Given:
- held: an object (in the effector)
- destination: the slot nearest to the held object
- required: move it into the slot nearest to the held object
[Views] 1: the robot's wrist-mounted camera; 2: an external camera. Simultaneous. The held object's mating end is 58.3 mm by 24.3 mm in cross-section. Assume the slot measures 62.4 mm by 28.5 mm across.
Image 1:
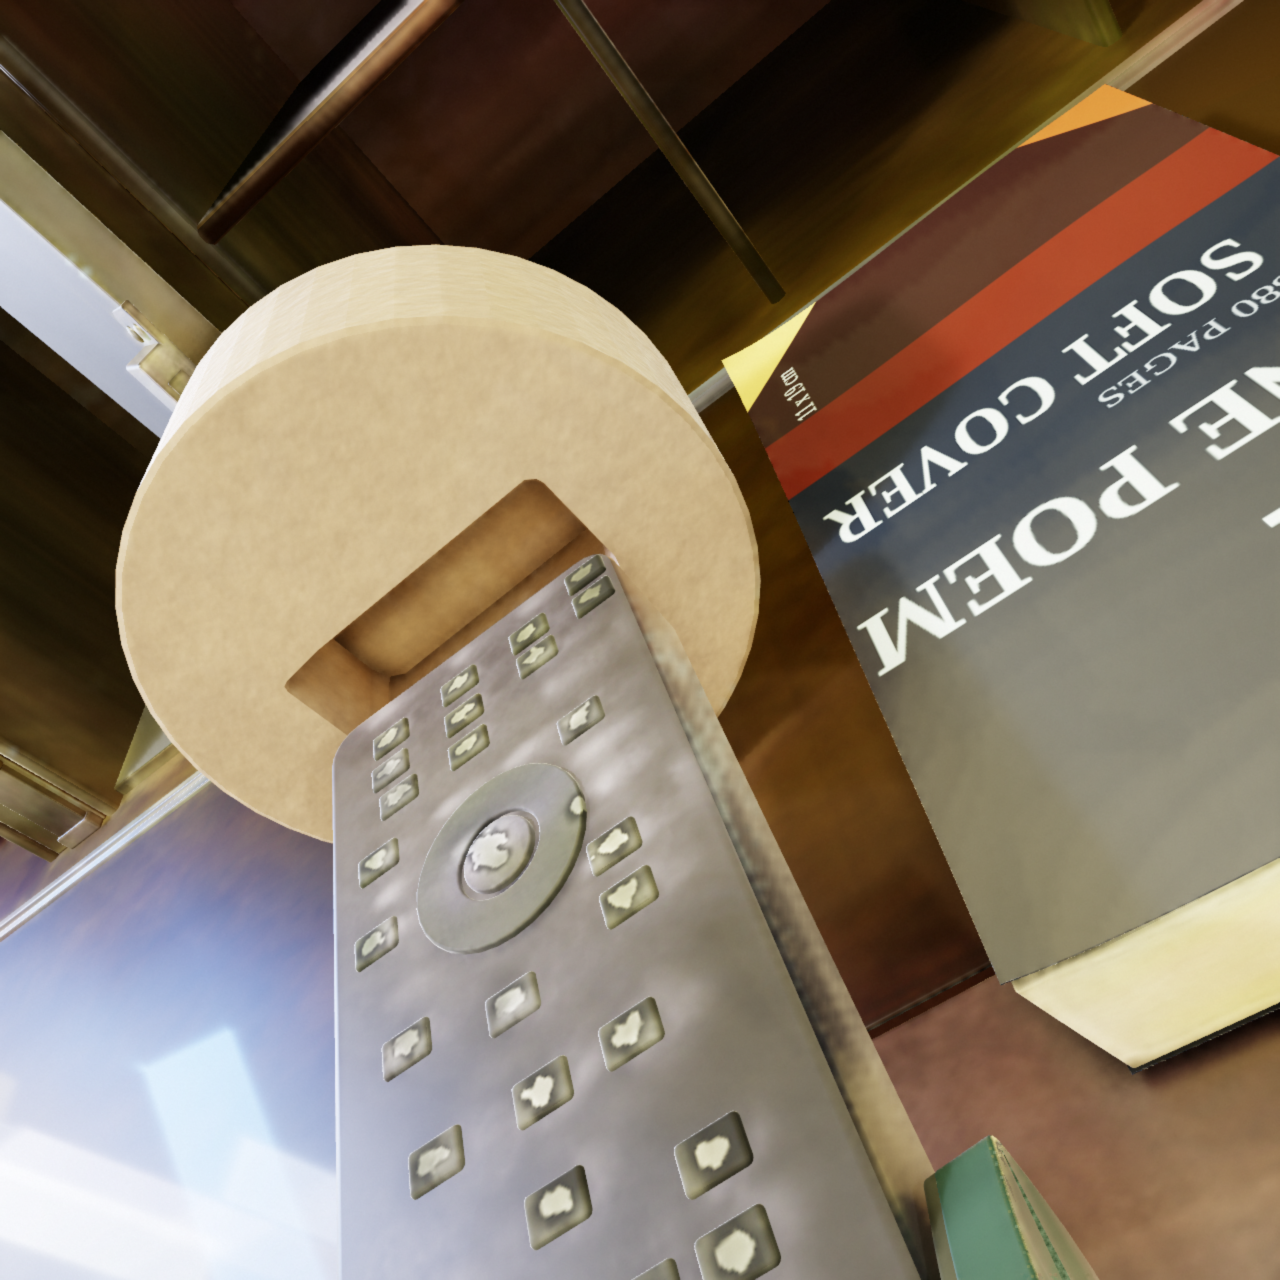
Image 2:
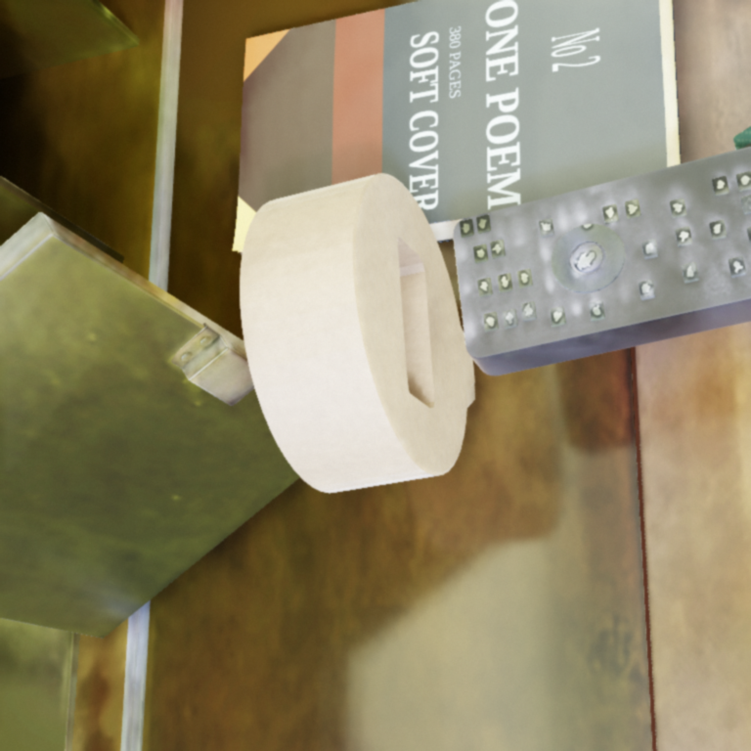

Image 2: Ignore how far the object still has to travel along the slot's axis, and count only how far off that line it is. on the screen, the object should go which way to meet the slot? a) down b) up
a
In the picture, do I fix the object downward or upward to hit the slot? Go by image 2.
Fix it downward in the picture.
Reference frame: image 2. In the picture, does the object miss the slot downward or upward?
It misses upward in the picture.
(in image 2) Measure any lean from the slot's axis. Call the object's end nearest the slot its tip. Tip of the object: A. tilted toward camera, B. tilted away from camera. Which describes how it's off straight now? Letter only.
A
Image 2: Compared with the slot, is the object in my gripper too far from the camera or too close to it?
It's too far from the camera.
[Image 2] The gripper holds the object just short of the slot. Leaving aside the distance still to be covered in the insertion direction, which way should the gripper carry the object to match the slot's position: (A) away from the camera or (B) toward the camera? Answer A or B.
B
